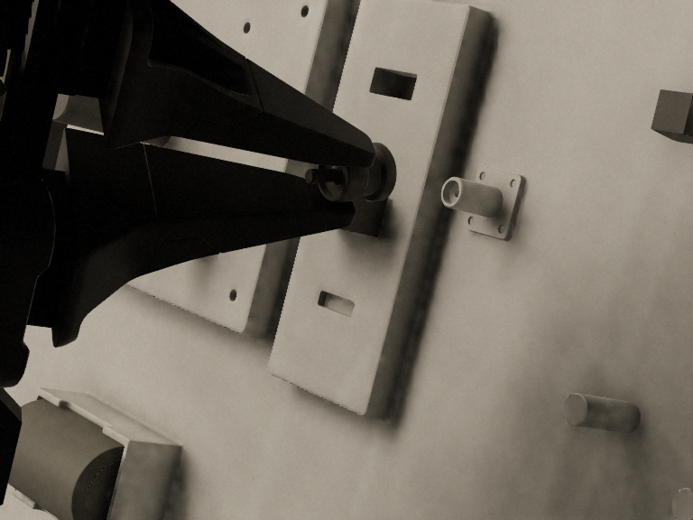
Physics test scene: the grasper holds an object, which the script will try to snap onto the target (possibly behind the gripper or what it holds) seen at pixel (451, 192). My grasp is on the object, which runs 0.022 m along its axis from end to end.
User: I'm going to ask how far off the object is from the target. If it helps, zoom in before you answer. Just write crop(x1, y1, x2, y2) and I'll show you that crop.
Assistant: crop(260, 70, 490, 300)
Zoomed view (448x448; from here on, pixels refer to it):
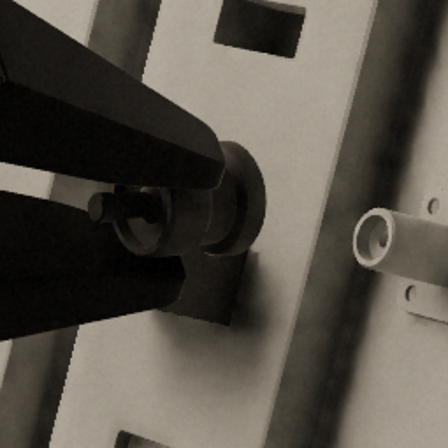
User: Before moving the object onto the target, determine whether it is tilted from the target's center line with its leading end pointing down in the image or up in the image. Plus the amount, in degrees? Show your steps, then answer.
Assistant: Leading end at (231, 197)
20 mm back along its center line: (108, 206)
If it were straight, that would be at (111, 167)
The difference has a component of 39.3 px down in the image
At about 8.01 px/mm, that's 39.3 / 8.01 = 4.9 mm
Its rear end leans asin(4.9 / 20) = 14° that way, so its leading end points up in the image
Answer: Up, 14°
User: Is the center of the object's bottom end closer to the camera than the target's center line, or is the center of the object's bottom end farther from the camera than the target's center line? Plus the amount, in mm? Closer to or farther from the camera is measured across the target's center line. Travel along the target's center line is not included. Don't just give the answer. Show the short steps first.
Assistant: Leading end at (231, 197), target at (372, 237)
Gap along the axis ≈ 25.6 mm
Pushed straight on, it lands at (376, 234)
Its miss has a component of 3.0 px closer to the camera
Scale that way ≈ 4.92 px/mm
Offset = 3.0 / 4.92 = 0.6 mm
Answer: Closer, 0.6 mm
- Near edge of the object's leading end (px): (268, 206)
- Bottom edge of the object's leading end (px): (228, 254)
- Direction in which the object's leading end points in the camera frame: [0.78, -0.09, 0.61]
